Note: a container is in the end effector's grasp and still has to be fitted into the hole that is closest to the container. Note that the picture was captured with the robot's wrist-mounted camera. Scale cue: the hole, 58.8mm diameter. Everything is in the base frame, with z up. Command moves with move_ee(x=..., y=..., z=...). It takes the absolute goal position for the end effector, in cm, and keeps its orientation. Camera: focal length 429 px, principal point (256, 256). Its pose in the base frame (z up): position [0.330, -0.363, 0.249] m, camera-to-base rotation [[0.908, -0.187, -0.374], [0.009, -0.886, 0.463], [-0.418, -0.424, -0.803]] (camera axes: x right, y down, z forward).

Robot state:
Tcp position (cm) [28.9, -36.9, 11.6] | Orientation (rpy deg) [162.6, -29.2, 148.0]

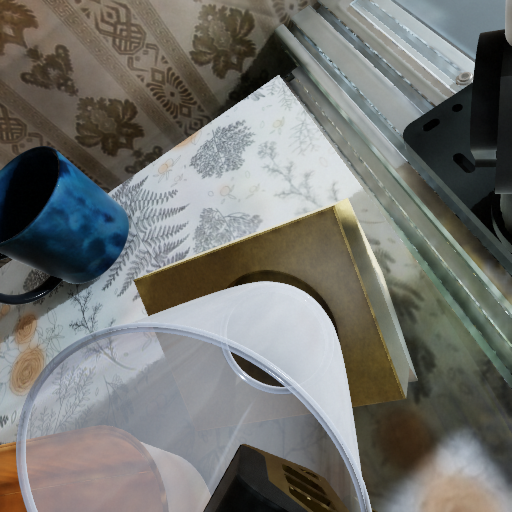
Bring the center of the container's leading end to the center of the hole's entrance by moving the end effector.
move_ee(x=28.5, y=-36.4, z=10.9)

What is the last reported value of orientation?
[162.6, -29.2, 148.0]
